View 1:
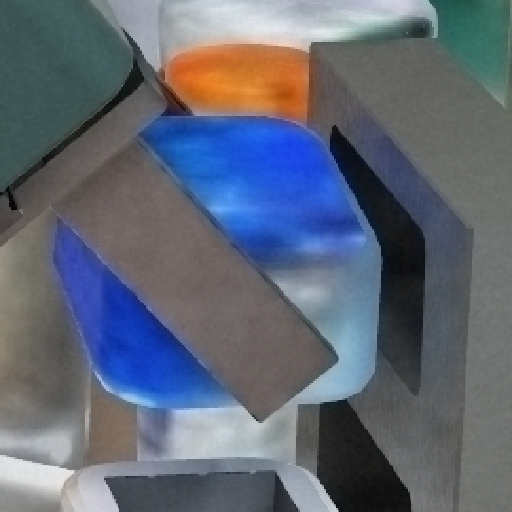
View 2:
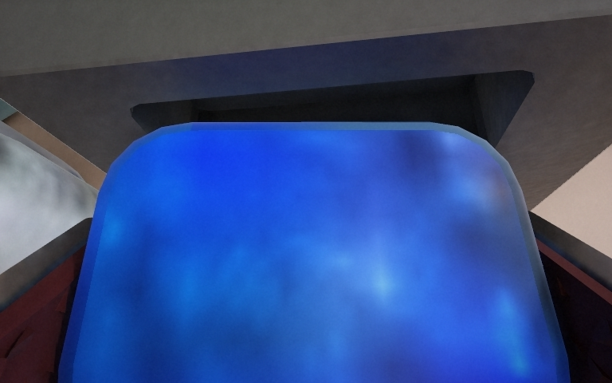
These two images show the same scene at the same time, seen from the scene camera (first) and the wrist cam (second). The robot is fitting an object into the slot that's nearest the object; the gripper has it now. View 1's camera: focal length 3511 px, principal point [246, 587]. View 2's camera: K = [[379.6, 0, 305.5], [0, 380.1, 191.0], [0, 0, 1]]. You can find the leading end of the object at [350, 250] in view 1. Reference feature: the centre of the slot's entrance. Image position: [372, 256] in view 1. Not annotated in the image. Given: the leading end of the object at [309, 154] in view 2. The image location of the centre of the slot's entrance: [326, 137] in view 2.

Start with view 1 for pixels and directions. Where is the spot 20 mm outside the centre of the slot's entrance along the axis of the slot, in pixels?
[264, 261]
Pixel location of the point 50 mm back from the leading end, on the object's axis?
[77, 268]
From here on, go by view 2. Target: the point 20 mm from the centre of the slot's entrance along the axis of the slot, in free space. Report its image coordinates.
[330, 237]
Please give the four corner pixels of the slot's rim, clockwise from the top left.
[117, 105], [550, 67], [486, 161], [190, 181]
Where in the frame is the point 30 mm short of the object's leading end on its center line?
[312, 318]
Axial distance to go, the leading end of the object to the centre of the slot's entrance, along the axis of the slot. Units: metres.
0.0033 m
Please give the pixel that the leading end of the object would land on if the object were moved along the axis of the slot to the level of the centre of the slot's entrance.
[308, 139]
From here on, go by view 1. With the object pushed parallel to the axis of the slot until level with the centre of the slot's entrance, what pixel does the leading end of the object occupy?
[367, 250]
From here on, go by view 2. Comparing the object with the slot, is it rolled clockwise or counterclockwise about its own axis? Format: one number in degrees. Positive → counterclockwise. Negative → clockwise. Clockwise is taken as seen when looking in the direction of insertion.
-8
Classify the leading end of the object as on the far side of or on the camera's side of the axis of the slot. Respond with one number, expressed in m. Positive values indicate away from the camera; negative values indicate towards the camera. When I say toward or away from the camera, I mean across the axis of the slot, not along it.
0.0003
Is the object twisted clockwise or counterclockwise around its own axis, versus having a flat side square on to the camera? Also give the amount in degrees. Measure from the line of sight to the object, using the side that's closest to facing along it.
clockwise, 2°
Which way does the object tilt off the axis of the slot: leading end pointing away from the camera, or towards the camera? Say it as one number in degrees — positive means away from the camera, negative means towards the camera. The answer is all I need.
-1
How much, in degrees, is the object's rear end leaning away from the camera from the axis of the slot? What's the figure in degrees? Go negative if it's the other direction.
1
